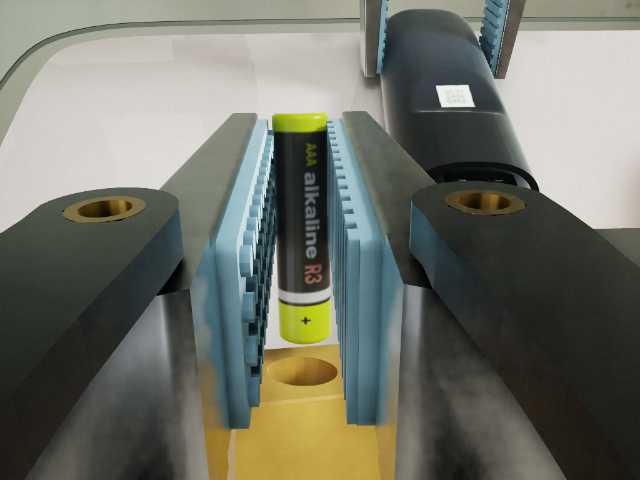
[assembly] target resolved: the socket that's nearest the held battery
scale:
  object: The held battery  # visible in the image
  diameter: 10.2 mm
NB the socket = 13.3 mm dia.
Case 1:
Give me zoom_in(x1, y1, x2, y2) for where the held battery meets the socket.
zoom_in(130, 120, 480, 470)
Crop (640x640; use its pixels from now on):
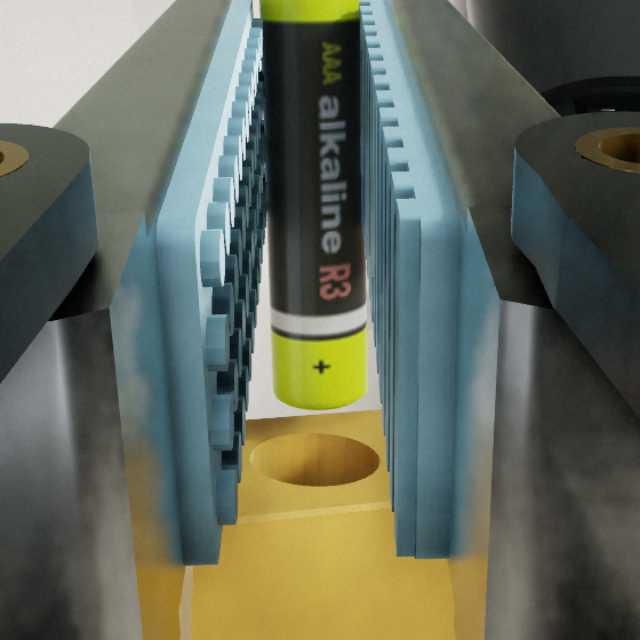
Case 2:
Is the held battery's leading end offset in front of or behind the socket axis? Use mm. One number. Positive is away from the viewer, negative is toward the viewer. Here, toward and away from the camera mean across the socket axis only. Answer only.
7.6
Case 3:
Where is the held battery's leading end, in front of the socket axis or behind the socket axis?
behind
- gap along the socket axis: 3.1 mm
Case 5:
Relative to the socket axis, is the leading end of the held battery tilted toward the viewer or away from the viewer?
away
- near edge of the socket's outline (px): [313, 486]
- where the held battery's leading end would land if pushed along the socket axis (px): [319, 429]
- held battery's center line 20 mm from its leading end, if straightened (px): [327, 222]
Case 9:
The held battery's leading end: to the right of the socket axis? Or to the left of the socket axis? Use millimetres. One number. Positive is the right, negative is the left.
0.3
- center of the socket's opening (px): [315, 458]
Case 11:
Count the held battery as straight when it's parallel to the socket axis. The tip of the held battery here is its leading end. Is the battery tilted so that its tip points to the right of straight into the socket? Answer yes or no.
yes
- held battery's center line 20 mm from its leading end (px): [316, 224]
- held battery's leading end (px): [320, 402]
